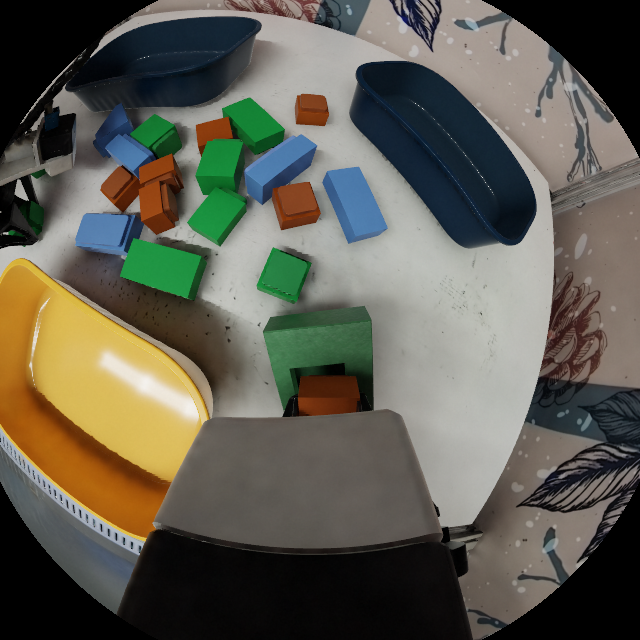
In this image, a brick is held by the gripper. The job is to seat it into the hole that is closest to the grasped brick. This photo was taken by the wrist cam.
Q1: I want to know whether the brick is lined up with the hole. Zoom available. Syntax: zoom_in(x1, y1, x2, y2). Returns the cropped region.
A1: zoom_in(250, 320, 380, 450)
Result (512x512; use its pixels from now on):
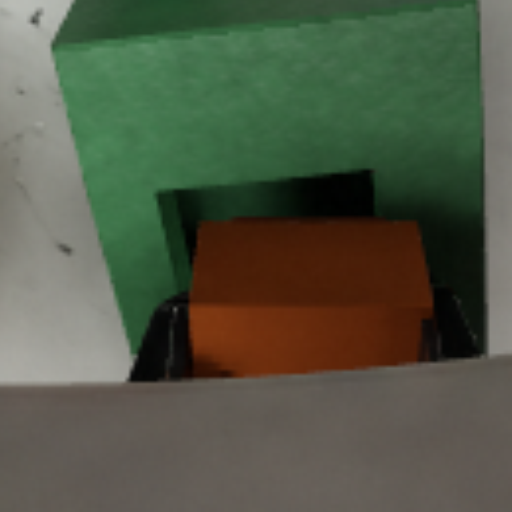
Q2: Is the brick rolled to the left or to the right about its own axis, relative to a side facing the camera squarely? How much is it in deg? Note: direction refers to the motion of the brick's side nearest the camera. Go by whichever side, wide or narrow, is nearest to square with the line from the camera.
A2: Right, 2 degrees
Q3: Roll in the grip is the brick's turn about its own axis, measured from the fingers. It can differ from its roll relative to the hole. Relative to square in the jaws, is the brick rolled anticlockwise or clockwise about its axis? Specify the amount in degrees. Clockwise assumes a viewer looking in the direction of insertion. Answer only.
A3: Clockwise, 5 degrees
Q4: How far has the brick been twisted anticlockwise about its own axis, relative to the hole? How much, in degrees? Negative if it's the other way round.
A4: -7
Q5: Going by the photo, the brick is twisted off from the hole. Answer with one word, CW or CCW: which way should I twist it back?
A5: CCW
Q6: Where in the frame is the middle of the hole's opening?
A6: (278, 268)
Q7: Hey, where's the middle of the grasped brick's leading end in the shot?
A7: (306, 283)
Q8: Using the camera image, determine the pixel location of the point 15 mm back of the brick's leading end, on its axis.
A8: (308, 347)
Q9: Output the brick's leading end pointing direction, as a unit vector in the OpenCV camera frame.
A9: [0.01, -0.39, 0.92]
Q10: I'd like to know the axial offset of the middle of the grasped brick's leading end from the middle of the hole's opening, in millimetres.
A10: 3.6 mm
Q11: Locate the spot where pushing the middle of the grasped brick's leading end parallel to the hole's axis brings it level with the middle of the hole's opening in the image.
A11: (306, 269)
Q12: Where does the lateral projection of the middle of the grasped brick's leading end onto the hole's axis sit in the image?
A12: (278, 281)
